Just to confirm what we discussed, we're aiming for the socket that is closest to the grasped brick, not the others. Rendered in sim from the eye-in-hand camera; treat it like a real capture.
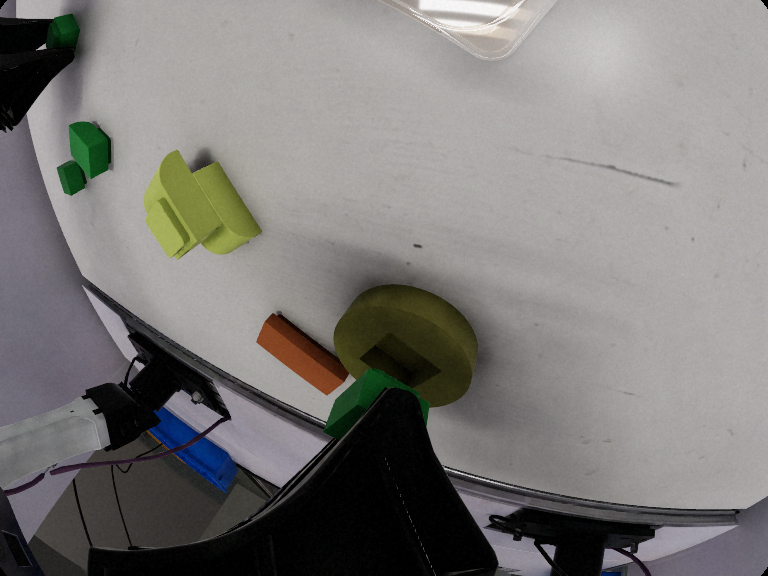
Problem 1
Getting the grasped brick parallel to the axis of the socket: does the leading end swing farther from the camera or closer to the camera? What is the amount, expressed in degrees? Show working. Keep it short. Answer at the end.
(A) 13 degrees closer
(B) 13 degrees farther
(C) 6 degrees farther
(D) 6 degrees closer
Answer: If it were straight, the grasped brick would be seen about 59° from end-on
It's seen about 53° from end-on
Its rear end leans 59 - 53 = 6° closer to the camera, so its leading end points farther from the camera
So: D
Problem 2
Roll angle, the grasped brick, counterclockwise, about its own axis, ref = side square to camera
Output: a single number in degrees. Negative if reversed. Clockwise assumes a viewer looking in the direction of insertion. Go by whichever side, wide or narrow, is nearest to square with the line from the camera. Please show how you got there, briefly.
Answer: Across its leading end, its midline runs from (358, 379) to (405, 406)
Square to the camera, that would run from (355, 386) to (410, 400)
So it's rolled about 24° clockwise
So: -24
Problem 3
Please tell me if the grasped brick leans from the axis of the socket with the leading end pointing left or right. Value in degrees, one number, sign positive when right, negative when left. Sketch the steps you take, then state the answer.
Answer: Leading end at (382, 393)
10 mm back along its center line: (378, 410)
If it were straight, that would be at (374, 410)
The difference has a component of 3.6 px right
At about 2.26 px/mm, that's 3.6 / 2.26 = 1.6 mm
Its rear end leans asin(1.6 / 10) = 9° that way, so its leading end points left
So: -9
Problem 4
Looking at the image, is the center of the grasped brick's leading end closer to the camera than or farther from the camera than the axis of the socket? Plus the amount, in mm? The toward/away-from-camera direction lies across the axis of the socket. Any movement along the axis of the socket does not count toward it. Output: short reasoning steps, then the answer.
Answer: Leading end at (382, 393), socket at (398, 365)
Gap along the axis ≈ 22.1 mm
Pushed straight in, it lands at (399, 359)
Its miss has a component of 5.6 px closer to the camera
Scale that way ≈ 1.18 px/mm
Offset = 5.6 / 1.18 = 4.7 mm
So: Closer, 4.7 mm
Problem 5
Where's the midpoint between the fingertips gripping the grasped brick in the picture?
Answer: (359, 406)
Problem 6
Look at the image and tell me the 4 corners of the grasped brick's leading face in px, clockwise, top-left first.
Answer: (345, 391), (373, 365), (423, 394), (390, 416)
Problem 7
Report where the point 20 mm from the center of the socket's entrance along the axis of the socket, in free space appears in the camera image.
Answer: (384, 395)
